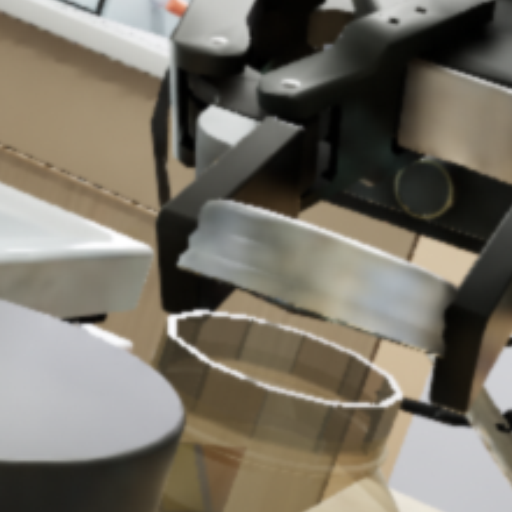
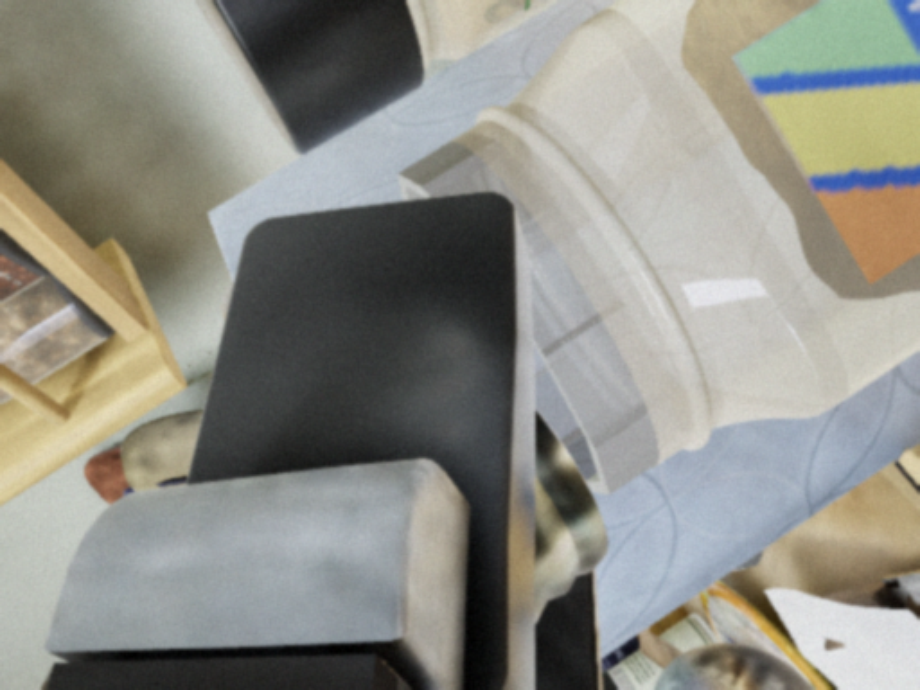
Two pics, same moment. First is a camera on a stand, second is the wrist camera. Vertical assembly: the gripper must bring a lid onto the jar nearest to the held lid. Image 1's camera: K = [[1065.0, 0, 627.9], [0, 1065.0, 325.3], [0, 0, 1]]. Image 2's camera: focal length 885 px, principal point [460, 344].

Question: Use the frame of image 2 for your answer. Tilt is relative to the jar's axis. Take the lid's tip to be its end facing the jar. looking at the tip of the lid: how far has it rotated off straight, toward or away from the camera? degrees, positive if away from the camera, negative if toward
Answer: +11°
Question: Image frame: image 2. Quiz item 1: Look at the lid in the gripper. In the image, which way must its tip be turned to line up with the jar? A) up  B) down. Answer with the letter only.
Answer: B
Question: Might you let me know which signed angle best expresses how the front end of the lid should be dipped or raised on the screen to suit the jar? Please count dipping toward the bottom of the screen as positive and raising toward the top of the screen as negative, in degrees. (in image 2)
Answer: +9°
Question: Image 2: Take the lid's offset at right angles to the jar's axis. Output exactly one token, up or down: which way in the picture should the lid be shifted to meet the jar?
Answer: up
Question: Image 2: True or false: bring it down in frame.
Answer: False
